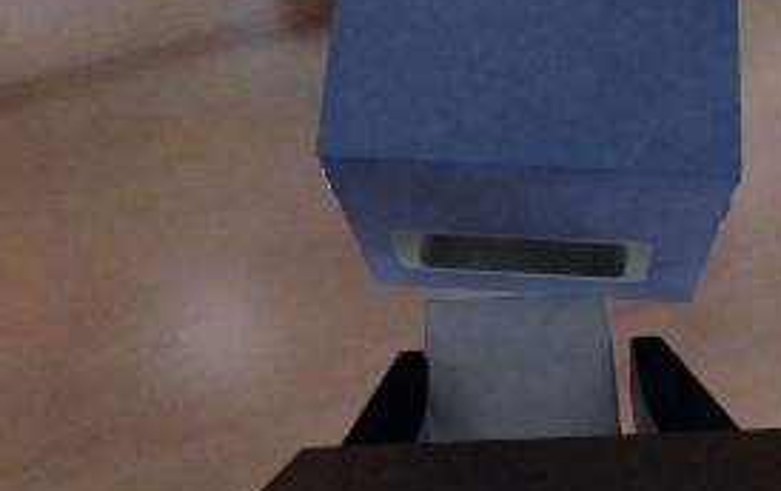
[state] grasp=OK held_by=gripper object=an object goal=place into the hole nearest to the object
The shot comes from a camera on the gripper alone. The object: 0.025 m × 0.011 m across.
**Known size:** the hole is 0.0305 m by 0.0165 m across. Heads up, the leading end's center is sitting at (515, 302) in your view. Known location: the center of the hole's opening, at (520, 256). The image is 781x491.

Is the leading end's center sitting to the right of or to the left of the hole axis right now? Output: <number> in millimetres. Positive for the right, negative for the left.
0

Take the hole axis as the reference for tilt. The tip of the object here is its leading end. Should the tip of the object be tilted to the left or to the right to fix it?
The tip should be tilted to the right.

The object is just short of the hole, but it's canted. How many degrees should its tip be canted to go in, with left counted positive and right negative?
-7°

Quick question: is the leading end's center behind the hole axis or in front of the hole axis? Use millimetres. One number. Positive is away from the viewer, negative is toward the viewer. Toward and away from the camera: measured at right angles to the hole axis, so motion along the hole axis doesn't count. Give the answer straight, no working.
-5

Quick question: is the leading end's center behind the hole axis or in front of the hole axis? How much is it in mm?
In front, 5 mm

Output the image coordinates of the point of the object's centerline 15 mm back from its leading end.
(522, 413)

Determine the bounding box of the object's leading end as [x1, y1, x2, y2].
[422, 287, 608, 315]

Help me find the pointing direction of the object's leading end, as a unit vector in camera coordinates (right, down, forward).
[-0.03, -0.91, 0.41]

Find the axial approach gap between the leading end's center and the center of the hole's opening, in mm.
8 mm

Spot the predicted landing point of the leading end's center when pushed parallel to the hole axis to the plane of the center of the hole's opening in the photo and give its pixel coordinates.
(518, 245)

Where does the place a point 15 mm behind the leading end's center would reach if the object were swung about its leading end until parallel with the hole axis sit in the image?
(509, 412)

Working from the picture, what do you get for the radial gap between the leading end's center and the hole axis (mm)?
5 mm
